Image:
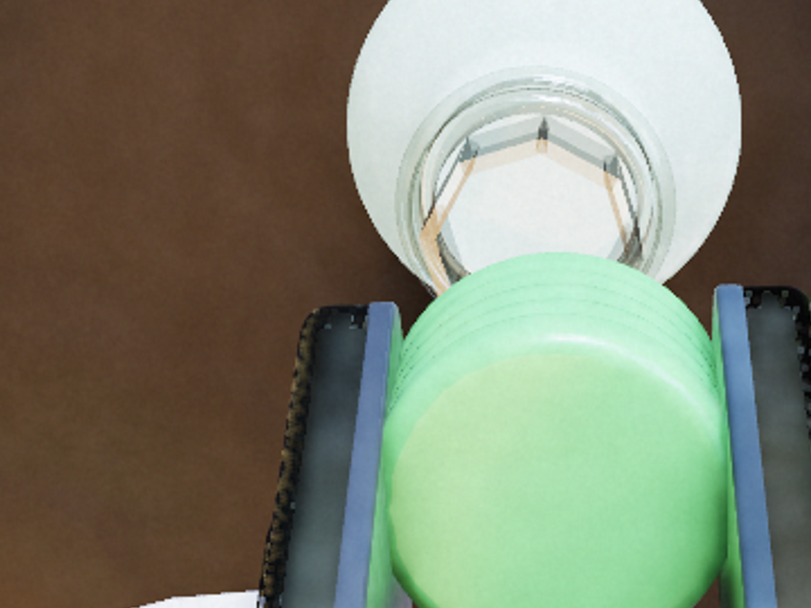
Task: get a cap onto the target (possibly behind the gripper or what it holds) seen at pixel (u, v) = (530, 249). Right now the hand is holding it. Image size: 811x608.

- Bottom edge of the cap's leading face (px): (559, 559)
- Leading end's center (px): (558, 406)
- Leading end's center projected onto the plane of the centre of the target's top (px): (562, 299)
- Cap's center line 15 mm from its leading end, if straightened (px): (555, 470)
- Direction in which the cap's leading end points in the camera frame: [-0.01, -0.33, 0.94]
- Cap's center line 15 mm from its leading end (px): (555, 490)
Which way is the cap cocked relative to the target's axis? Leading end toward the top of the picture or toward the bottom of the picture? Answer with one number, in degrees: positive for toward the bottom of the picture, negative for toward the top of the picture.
-5.6
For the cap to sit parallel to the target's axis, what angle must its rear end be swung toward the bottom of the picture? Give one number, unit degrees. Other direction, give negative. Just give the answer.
-5.6
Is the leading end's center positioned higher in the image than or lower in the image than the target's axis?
Lower
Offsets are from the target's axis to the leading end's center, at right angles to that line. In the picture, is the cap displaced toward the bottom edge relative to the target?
Yes
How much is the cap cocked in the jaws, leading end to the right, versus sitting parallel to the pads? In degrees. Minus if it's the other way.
0.2
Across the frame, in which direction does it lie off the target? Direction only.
right
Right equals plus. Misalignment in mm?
2.8 mm
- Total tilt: 5.6°
